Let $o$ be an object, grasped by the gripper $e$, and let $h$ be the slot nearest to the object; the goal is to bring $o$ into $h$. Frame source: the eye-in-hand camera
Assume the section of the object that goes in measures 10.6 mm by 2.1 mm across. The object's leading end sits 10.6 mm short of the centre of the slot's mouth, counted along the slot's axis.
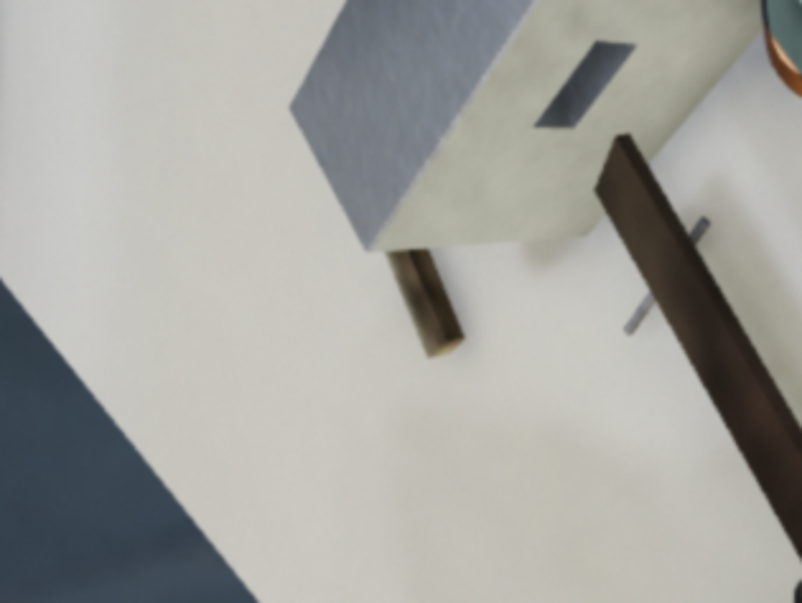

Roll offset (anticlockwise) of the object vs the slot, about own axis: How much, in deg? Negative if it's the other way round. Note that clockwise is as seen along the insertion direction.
17
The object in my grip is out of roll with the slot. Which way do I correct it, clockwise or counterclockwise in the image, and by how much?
Clockwise, by 17°.
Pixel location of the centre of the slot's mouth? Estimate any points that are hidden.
[584, 86]
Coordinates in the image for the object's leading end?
[610, 160]
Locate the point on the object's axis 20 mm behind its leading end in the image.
[682, 286]
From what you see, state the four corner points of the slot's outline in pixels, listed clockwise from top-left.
[595, 40], [638, 44], [573, 128], [532, 127]
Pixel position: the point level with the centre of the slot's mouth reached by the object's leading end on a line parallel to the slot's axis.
[572, 97]
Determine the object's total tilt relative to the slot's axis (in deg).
2
